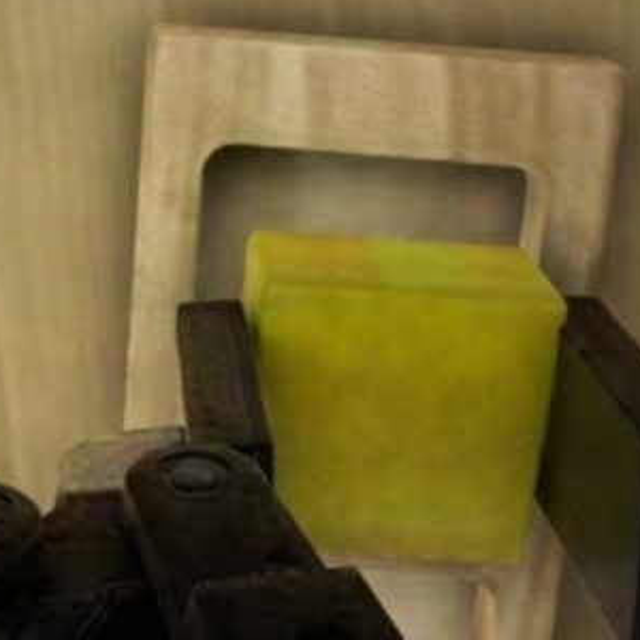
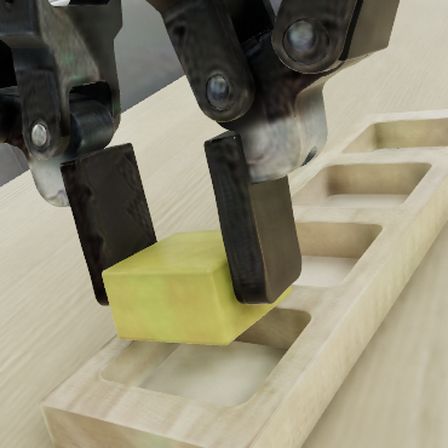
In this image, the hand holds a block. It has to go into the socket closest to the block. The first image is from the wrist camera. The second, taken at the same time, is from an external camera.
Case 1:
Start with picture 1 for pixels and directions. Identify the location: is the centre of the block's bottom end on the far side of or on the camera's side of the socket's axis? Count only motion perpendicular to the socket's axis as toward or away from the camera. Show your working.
Picture 1: leading end at (370, 361), socket at (359, 317)
Picture 2: leading end at (206, 316), socket at (207, 344)
Let g be the gap along the axis, d the offset away from picture 1's camera, and s the offset to the right in picture 1
s ≈ -0.3 mm
In picture 1 it looks 5.2 mm out along the axis: 0.27 g + 0.96 d = 5.2
In picture 2 it looks 6.3 mm out along the axis: 0.86 g + 0.49 d + 0.14 s = 6.3
Solving: g = 5.1 mm, d = 4.0 mm
=> Far side

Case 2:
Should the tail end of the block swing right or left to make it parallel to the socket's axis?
Left

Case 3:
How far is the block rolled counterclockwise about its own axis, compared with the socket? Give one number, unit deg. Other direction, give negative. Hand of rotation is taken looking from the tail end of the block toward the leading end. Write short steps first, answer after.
Across its leading end, its midline runs from (234, 353) to (505, 370)
Matched to the socket, that would run from (234, 353) to (505, 369)
So it's rolled about 0°
=> 0

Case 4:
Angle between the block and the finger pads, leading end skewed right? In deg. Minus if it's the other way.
0

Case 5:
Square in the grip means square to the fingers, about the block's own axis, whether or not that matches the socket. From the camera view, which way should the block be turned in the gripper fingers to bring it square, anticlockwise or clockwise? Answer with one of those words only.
anticlockwise

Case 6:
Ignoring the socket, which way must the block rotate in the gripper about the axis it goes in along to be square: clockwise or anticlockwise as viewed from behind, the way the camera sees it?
anticlockwise

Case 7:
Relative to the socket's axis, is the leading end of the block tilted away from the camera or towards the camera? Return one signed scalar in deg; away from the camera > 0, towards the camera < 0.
-9

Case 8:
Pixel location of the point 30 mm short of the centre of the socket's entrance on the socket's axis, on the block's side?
(384, 396)

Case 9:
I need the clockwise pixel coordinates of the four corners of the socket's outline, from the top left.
(203, 140), (552, 169), (510, 489), (176, 457)

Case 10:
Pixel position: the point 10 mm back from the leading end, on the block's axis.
(386, 399)

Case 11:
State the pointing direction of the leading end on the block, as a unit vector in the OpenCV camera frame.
[-0.01, -0.32, 0.95]

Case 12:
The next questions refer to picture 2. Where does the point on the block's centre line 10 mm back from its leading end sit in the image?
(196, 277)

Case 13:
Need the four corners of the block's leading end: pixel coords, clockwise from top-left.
(117, 340), (189, 292), (294, 293), (227, 347)

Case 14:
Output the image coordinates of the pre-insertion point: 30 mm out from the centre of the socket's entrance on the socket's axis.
(179, 228)

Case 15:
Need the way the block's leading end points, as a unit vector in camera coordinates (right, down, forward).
[0.24, 0.95, 0.21]

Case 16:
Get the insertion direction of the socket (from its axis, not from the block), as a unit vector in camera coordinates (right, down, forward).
[0.24, 0.90, 0.36]

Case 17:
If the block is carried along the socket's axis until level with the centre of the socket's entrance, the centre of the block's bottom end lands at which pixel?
(210, 335)

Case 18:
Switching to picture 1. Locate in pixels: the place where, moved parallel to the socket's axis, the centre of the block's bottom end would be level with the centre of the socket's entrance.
(366, 349)
